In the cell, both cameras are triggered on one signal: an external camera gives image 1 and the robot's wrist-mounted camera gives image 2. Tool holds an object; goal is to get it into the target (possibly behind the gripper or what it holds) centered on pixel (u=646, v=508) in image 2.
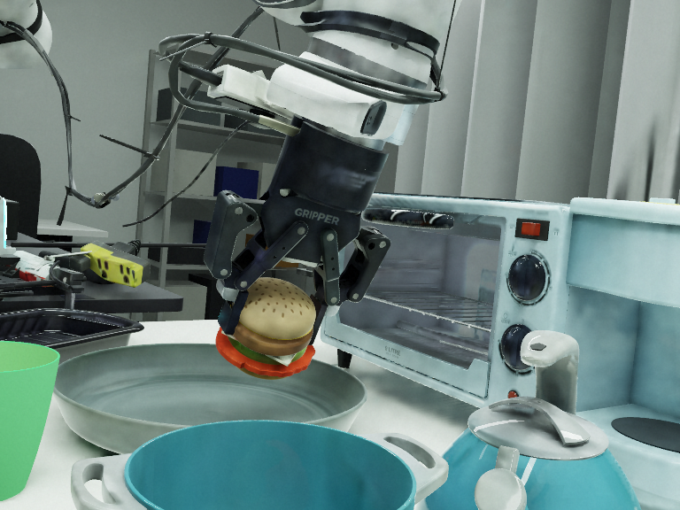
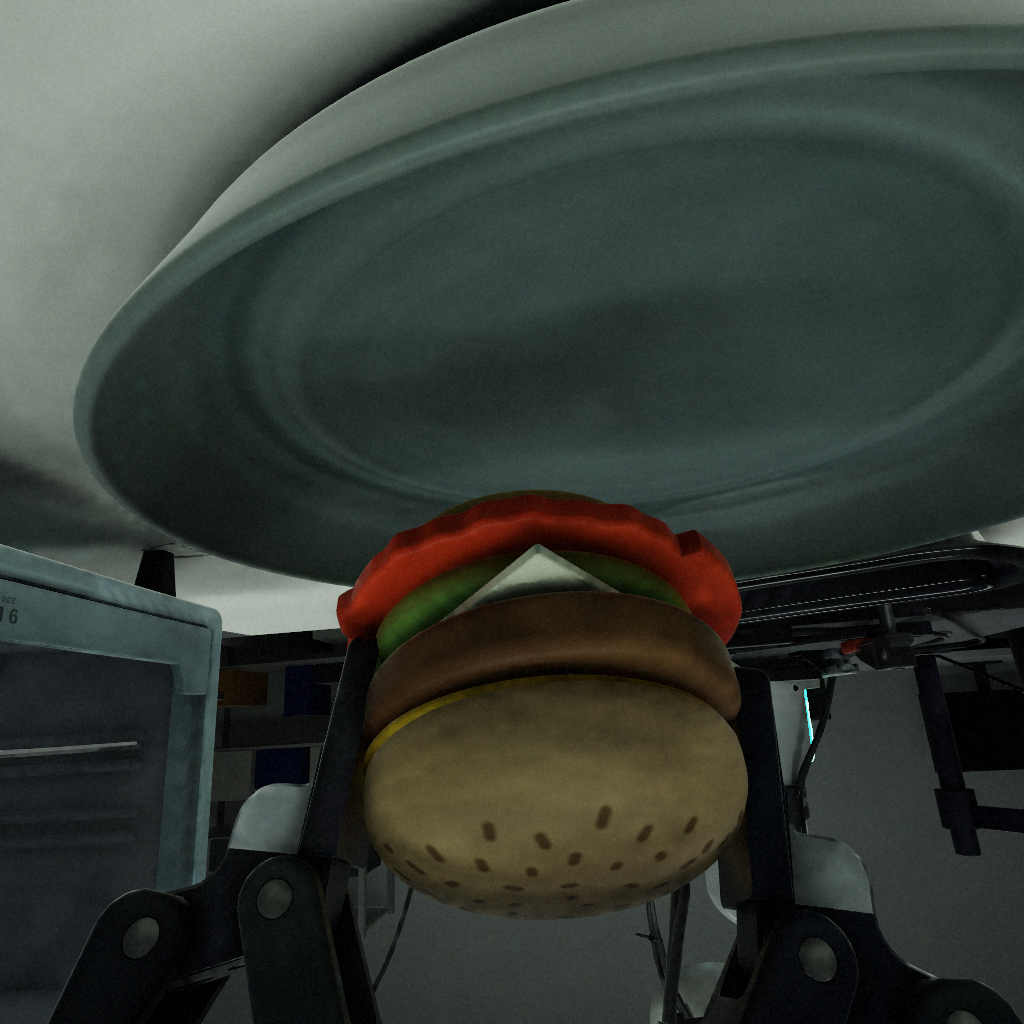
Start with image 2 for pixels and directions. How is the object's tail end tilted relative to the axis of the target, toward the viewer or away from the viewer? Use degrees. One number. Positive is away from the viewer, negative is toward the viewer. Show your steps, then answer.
If it were straight, the object would be seen about 78° from end-on
It's seen about 54° from end-on
Its tail end leans 78 - 54 = 24° toward the viewer, so its leading end points away from the viewer
Answer: -24
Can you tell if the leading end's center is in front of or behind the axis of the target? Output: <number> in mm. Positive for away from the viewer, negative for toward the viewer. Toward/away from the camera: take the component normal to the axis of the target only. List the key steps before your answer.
Image 2: leading end at (525, 577), target at (646, 508)
Image 1: leading end at (262, 357), target at (214, 376)
Let g be the gap along the axis, d the offset away from image 2's camera, and s the offset to the right in image 2
s ≈ -30.3 mm
In image 2 it looks 12.3 mm out along the axis: 0.96 g + 0.28 d + 0.03 s = 12.3
In image 1 it looks 36.5 mm across the axis (right is positive): -0.44 d - 0.9 s = 36.5
Solving: g = 19.9 mm, d = -21.0 mm
Answer: -21.0
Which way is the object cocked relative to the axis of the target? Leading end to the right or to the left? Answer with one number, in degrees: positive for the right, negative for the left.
-3
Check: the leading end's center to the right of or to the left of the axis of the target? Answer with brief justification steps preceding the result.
Leading end at (525, 577), target at (646, 508)
Gap along the axis ≈ 19.8 mm
Pushed straight in, it lands at (520, 493)
Its miss has a component of 123.7 px to the left
Scale that way ≈ 4.09 px/mm
Offset = 123.7 / 4.09 = 30.2 mm
Answer: left
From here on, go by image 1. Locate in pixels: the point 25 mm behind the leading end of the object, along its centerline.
(269, 332)
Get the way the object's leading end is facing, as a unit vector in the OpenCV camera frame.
[-0.28, 0.86, 0.44]
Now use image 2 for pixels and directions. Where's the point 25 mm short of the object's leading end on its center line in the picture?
(533, 677)
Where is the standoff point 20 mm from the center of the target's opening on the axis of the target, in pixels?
(655, 584)
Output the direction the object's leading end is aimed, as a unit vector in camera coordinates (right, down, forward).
[-0.05, -0.74, 0.67]
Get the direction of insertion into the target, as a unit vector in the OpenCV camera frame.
[-0.05, -0.95, 0.29]
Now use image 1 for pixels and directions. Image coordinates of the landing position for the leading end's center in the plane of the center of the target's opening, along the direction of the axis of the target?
(260, 380)
